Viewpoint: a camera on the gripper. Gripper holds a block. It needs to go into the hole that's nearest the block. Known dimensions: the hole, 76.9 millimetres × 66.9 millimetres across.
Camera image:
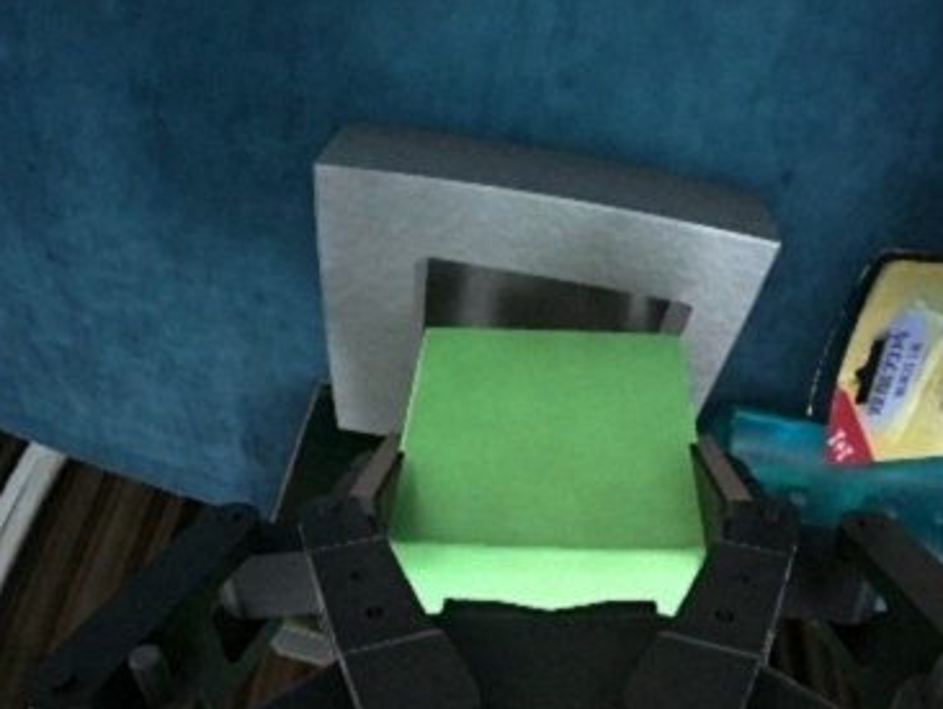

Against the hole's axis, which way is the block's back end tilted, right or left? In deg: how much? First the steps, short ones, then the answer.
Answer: Leading end at [550, 399]
50 mm back along its center line: [540, 546]
If it were straight, that would be at [541, 543]
The difference has a component of 0.0 px right
At about 3.89 px/mm, that's 0.0 / 3.89 = 0.0 mm
Its back end leans asin(0.0 / 50) = 0° that way
Answer: 0°

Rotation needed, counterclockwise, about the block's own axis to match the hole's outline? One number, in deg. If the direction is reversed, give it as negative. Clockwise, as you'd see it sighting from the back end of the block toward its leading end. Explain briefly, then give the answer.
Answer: Across its leading end, its midline runs from [436, 394] to [664, 404]
Matched to the hole, that would run from [435, 382] to [660, 415]
So it's rolled about 9° counterclockwise
Answer: -9

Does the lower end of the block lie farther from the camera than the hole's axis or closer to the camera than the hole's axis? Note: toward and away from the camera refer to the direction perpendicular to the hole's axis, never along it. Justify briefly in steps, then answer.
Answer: Leading end at [550, 399], hole at [537, 366]
Gap along the axis ≈ 3.5 mm
Pushed straight in, it lands at [550, 391]
Its miss has a component of 23.6 px farther from the camera
Scale that way ≈ 2.28 px/mm
Offset = 23.6 / 2.28 = 10.4 mm
Answer: Farther

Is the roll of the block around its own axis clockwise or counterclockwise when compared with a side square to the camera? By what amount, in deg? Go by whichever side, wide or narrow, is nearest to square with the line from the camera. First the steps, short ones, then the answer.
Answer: Across its leading end, its midline runs from [436, 394] to [664, 404]
Square to the camera, that would run from [436, 392] to [664, 406]
So it's rolled about 2° counterclockwise
Answer: 2° counterclockwise

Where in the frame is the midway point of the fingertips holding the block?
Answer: [549, 471]

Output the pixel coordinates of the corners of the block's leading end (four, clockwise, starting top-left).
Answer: [423, 323], [680, 332], [651, 460], [448, 451]

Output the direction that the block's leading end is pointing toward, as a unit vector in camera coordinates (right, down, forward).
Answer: [0.04, -0.72, 0.70]

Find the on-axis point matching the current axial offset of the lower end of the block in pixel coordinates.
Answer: [536, 375]
